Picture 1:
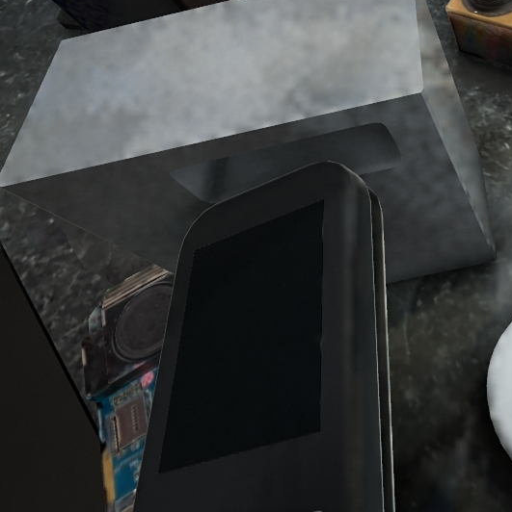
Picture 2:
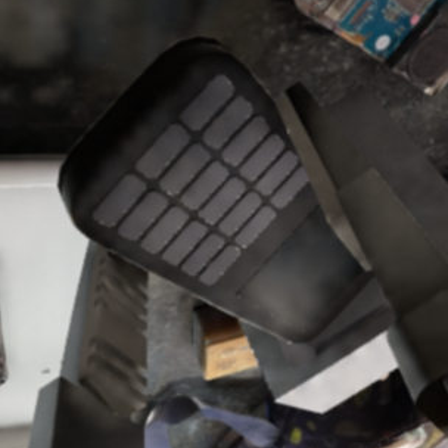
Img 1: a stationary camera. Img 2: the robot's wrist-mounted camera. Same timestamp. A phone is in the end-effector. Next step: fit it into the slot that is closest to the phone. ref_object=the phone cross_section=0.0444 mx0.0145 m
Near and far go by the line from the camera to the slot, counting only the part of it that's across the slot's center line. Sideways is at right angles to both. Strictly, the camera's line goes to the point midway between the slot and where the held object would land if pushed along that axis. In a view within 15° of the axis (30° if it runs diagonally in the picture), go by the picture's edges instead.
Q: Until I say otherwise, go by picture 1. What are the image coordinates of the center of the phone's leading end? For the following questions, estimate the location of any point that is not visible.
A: [284, 193]
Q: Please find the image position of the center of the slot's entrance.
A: [290, 166]
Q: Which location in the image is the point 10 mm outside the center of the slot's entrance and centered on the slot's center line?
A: [286, 207]
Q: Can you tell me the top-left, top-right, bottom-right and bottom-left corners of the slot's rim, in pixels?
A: [160, 170], [383, 120], [408, 164], [211, 207]
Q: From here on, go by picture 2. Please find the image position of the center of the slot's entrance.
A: [339, 312]
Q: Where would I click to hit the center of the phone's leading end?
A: [339, 290]
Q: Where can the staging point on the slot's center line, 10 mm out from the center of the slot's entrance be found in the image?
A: [328, 304]
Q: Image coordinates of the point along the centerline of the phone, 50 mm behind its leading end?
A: [266, 232]
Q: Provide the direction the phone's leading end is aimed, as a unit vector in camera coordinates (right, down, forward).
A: [0.43, 0.44, 0.79]
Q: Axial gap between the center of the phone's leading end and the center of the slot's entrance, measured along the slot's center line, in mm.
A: 2.7 mm
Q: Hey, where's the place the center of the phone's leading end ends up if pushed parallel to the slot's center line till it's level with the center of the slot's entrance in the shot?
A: [342, 292]
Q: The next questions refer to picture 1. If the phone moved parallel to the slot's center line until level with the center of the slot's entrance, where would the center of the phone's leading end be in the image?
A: [285, 183]
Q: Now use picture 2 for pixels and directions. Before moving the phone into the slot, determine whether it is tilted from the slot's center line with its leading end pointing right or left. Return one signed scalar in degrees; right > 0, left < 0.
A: +1
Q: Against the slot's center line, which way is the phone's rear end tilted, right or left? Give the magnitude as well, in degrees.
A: Left, 1°
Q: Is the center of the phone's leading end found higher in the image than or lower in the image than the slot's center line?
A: Higher
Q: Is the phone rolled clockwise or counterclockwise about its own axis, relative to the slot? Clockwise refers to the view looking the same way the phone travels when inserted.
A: Counterclockwise
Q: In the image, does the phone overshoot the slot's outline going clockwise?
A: No.
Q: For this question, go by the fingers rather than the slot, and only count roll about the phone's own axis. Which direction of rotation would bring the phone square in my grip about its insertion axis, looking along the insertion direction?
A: Clockwise
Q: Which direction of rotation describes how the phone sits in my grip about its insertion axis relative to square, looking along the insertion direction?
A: Counterclockwise
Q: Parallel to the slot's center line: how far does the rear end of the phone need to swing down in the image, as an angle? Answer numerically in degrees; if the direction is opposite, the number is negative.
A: 0
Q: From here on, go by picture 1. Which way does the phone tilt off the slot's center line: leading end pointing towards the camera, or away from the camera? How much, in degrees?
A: 0°
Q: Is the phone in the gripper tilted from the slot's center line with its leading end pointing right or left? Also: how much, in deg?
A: Left, 1°
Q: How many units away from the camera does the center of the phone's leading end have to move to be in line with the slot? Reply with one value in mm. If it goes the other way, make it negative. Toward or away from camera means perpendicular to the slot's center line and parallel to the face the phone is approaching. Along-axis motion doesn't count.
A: -7.0
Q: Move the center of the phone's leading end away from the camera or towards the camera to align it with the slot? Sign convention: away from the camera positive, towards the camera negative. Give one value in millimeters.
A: -7.0
